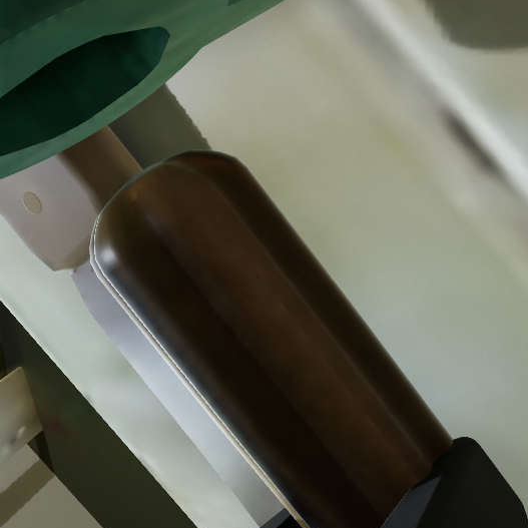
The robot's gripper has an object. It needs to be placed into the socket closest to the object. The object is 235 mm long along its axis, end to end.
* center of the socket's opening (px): (74, 94)
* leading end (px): (134, 176)
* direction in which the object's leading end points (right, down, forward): [-0.60, -0.77, -0.19]
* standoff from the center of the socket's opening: 10.5 mm
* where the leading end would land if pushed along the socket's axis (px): (82, 103)
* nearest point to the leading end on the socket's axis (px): (131, 172)
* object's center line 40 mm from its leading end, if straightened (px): (320, 434)
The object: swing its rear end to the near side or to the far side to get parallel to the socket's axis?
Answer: near side
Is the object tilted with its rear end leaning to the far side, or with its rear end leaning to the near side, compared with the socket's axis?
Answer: far side
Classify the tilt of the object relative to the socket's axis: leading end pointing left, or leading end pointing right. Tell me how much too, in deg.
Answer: left, 4°
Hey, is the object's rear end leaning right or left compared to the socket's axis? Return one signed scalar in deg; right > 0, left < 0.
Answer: 4
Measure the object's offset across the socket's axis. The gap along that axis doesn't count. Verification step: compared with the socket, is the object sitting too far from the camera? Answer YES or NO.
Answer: YES
